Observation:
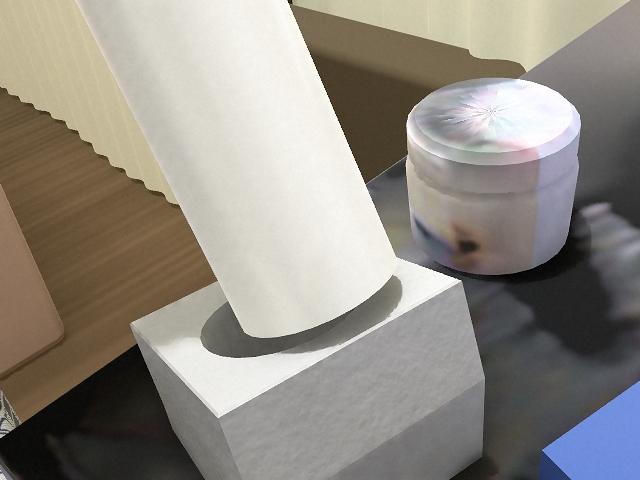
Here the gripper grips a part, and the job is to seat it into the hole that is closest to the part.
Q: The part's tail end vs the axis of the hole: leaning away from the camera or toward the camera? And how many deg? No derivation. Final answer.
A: away, 4.1°

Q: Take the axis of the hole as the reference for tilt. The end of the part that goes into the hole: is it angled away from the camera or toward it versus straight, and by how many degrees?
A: Toward the camera, 4.1°

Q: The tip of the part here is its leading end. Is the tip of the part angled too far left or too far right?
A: Too far right

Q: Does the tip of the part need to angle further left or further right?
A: Further left

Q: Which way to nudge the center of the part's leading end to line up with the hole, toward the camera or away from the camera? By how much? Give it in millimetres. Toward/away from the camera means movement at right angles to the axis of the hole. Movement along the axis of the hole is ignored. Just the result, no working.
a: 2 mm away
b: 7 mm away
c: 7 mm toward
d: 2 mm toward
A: b

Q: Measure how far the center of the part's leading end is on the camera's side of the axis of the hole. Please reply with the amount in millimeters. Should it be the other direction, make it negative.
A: 7
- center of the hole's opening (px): (280, 310)
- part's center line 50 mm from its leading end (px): (231, 103)
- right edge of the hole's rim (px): (359, 284)
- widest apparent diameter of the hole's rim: 168 px
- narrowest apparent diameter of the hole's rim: 71 px
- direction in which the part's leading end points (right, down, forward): [0.40, 0.87, 0.29]
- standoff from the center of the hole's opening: 5 mm
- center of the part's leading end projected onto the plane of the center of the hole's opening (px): (323, 308)
